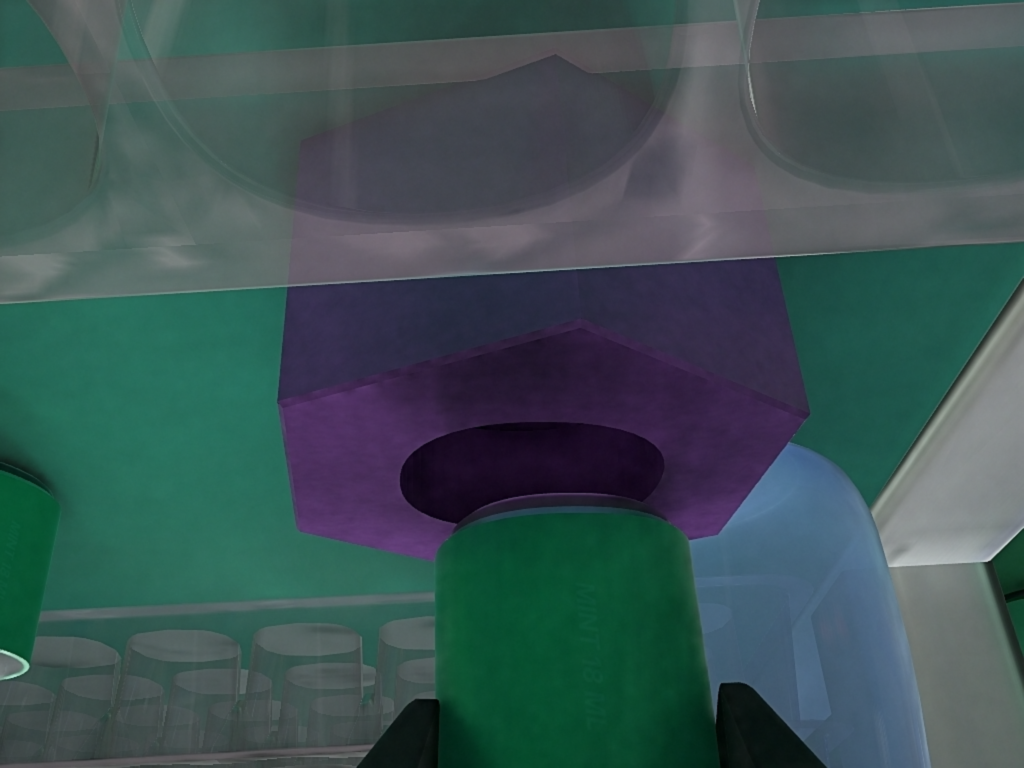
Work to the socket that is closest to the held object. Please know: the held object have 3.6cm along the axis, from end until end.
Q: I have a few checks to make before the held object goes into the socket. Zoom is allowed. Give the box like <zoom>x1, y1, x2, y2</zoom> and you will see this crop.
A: <zoom>260, 258, 770, 768</zoom>
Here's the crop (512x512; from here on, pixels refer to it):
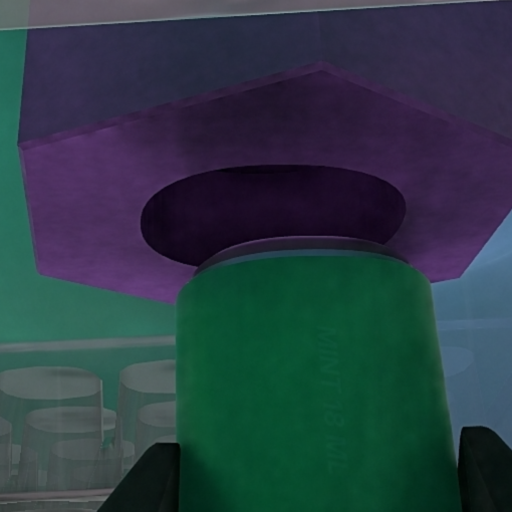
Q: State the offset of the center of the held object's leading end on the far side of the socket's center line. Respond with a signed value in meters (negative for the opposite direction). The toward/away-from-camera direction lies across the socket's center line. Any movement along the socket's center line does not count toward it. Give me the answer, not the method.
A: 0.006
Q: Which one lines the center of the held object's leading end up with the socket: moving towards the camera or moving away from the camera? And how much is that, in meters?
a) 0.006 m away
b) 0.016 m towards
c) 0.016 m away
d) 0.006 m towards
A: d
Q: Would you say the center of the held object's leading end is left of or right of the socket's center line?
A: right
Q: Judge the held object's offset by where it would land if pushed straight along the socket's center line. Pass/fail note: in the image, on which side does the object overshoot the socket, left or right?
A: Right
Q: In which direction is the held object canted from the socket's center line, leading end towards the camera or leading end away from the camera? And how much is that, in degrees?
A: 0°
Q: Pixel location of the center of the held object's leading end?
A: (299, 268)
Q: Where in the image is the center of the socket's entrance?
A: (272, 223)
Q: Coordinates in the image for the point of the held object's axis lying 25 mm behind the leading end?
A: (315, 479)
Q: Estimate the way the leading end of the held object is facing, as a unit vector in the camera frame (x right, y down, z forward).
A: [-0.04, -0.86, 0.51]
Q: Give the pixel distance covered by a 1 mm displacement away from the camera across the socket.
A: 3.6
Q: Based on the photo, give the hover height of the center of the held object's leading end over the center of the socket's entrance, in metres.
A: 0.004 m
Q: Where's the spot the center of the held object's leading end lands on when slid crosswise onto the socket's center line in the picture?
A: (274, 251)
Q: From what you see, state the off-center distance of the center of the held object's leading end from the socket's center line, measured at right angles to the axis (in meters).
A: 0.006 m
